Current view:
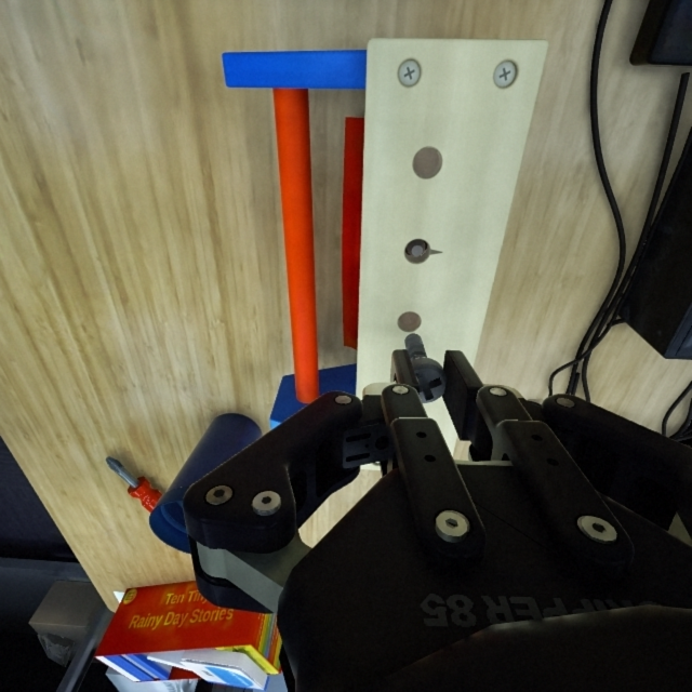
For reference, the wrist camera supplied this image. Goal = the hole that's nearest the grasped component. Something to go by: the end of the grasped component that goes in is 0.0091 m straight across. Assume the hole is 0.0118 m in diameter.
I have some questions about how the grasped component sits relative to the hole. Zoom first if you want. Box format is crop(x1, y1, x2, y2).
crop(350, 280, 460, 390)
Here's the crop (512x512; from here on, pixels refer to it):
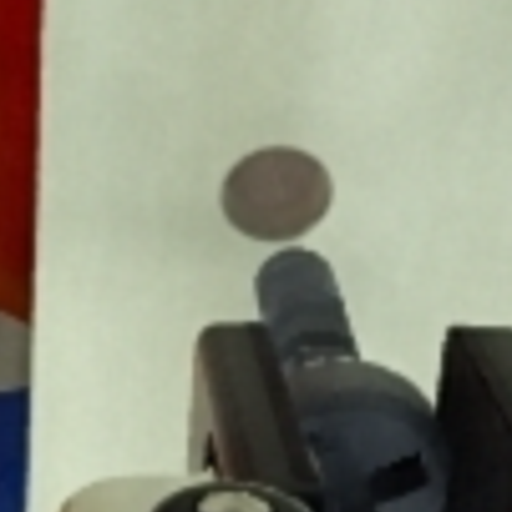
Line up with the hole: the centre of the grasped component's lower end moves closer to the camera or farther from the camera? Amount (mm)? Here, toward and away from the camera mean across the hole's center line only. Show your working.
Leading end at [290, 268], hole at [276, 195]
Gap along the axis ≈ 9.4 mm
Pushed straight in, it lands at [283, 226]
Its miss has a component of 32.3 px farther from the camera
Scale that way ≈ 7.19 px/mm
Offset = 32.3 / 7.19 = 4.5 mm
Answer: Closer, 4.5 mm
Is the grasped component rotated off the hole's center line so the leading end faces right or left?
Left
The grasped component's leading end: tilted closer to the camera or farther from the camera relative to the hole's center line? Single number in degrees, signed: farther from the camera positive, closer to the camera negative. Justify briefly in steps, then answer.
If it were straight, the grasped component would be seen about 33° from end-on
It's seen about 25° from end-on
Its tail end leans 33 - 25 = 8° closer to the camera, so its leading end points farther from the camera
Answer: 8
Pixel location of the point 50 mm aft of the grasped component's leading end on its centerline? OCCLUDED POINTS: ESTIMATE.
[348, 493]
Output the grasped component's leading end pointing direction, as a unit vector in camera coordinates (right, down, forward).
[0.05, -0.43, 0.90]
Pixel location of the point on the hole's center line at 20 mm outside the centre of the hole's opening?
[291, 285]
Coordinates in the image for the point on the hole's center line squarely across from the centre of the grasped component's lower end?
[283, 235]
